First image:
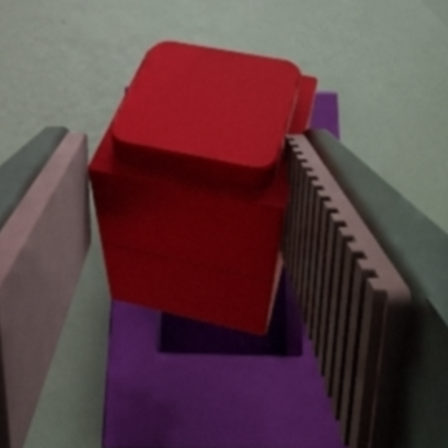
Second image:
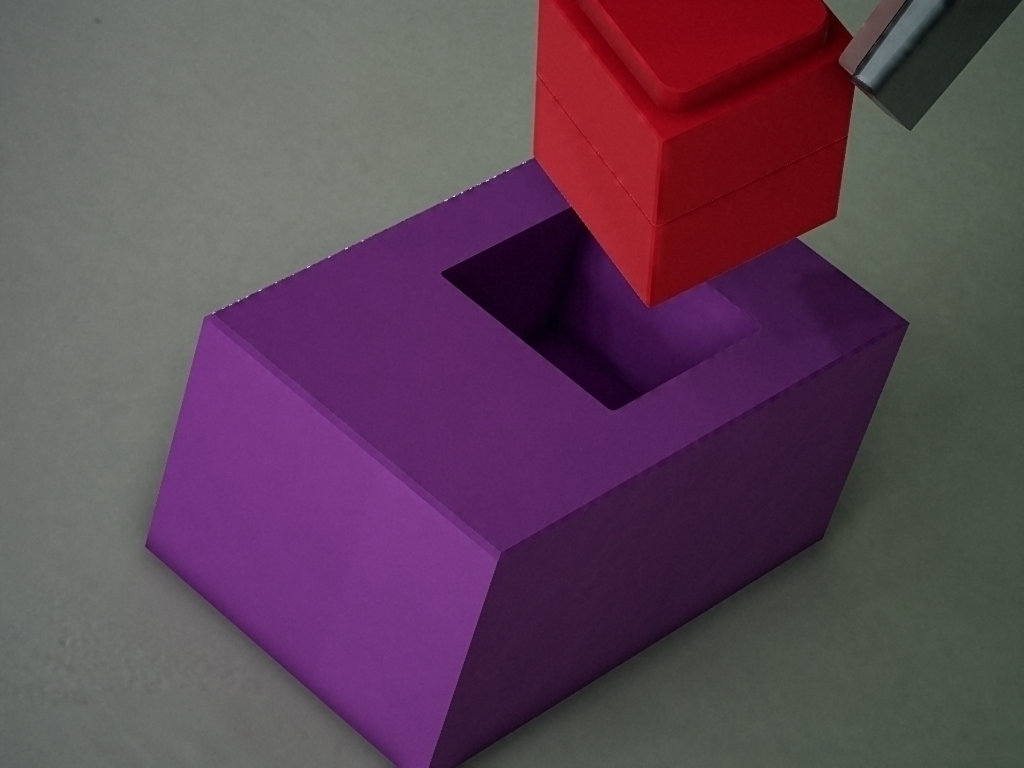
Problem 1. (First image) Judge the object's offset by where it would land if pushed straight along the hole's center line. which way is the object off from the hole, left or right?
left
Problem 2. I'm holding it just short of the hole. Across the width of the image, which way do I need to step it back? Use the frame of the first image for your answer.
To the right.
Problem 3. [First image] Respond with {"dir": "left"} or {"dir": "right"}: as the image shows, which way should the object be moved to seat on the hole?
{"dir": "right"}
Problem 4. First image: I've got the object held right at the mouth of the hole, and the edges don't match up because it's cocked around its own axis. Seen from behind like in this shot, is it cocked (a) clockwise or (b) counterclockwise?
a
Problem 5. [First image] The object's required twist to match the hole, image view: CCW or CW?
CCW
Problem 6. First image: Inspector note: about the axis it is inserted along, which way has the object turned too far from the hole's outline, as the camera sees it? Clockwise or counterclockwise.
clockwise
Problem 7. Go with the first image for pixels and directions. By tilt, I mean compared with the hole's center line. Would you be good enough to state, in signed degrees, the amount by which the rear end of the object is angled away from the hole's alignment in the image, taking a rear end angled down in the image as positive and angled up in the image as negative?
-19.8°
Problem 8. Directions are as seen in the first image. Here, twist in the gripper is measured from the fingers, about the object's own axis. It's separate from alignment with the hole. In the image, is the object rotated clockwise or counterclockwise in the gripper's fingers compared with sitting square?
clockwise
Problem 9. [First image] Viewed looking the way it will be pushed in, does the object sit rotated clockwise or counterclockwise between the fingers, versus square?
clockwise
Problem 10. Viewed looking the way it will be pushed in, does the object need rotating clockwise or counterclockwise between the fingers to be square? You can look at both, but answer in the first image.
counterclockwise
